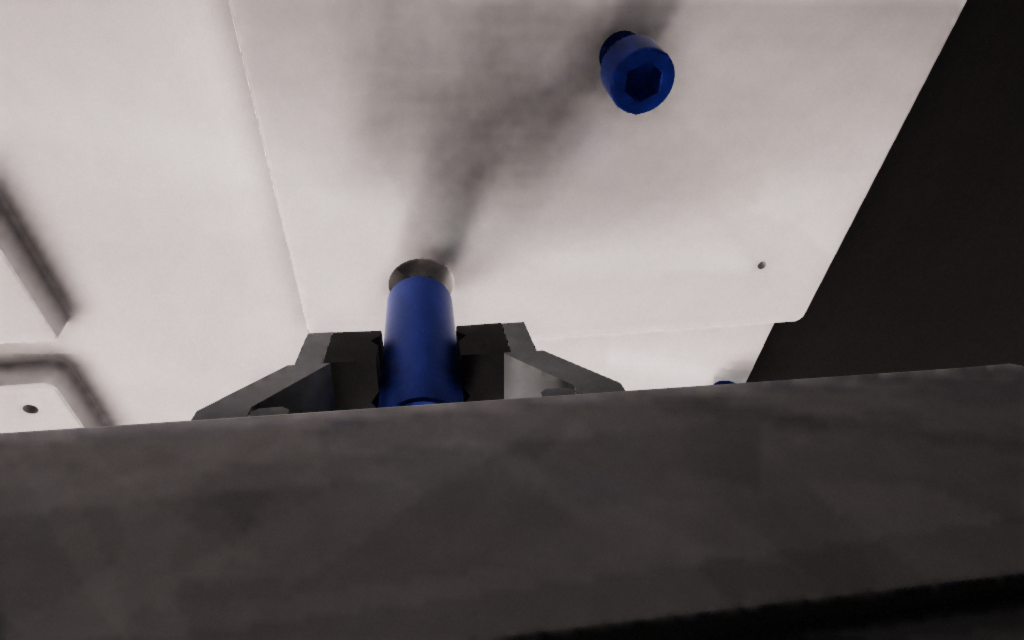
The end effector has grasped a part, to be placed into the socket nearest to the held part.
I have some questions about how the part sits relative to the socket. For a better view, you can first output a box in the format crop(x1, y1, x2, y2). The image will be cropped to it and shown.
crop(240, 200, 600, 560)
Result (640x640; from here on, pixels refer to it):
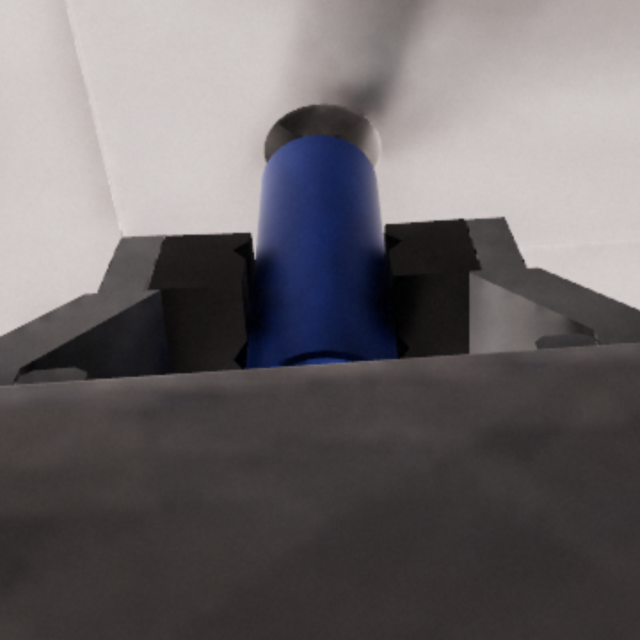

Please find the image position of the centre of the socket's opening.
(323, 150)

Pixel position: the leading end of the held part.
(319, 185)

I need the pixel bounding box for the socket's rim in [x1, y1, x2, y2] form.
[265, 104, 380, 193]

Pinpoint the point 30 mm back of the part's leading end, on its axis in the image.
(322, 308)

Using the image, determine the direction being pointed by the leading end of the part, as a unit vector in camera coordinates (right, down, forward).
[-0.14, -0.50, 0.85]

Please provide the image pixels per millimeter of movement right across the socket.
6.9

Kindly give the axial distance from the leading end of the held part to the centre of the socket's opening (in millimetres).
9 mm

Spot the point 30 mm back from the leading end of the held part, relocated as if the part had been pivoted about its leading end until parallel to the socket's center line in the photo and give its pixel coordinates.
(329, 349)

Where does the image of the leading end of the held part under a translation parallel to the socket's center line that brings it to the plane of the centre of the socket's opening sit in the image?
(317, 142)

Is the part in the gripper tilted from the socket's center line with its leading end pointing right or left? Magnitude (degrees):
right, 1°

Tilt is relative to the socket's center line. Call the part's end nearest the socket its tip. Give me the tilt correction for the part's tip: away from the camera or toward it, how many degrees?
Toward the camera, 13°

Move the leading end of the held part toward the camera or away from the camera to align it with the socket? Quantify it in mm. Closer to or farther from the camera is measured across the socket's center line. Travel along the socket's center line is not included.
away, 2 mm

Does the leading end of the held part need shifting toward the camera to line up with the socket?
no
